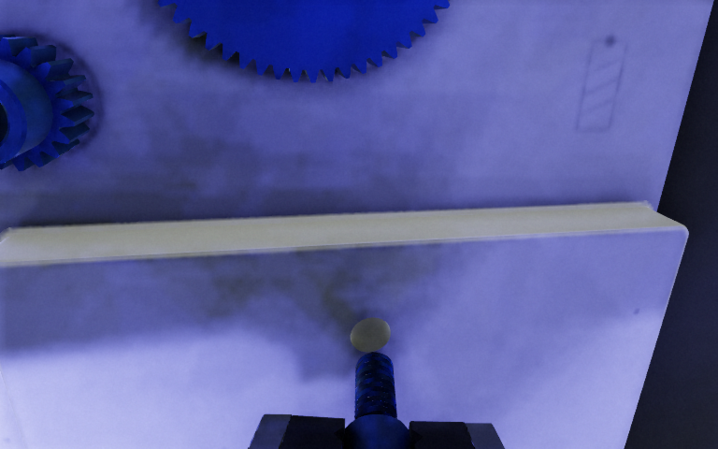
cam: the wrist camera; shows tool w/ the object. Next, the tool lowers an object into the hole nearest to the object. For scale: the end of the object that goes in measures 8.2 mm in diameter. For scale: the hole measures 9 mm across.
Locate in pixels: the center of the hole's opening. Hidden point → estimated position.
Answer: (370, 335)
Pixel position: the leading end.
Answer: (374, 365)
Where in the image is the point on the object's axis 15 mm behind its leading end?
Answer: (375, 418)
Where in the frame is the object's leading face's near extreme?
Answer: (369, 350)
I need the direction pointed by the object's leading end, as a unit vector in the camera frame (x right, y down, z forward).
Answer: [0.02, -0.40, 0.91]
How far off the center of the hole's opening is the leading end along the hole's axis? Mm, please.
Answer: 3.6 mm
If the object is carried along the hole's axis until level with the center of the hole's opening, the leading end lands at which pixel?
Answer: (371, 355)
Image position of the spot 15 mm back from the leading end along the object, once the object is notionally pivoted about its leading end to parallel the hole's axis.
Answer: (389, 415)
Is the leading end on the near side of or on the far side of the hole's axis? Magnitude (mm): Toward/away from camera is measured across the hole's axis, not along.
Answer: far side, 5.4 mm
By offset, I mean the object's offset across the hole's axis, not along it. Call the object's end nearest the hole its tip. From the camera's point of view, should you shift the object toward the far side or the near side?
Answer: The near side
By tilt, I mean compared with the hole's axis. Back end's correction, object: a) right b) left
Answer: a
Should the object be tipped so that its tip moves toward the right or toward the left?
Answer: Its tip should move toward the left.
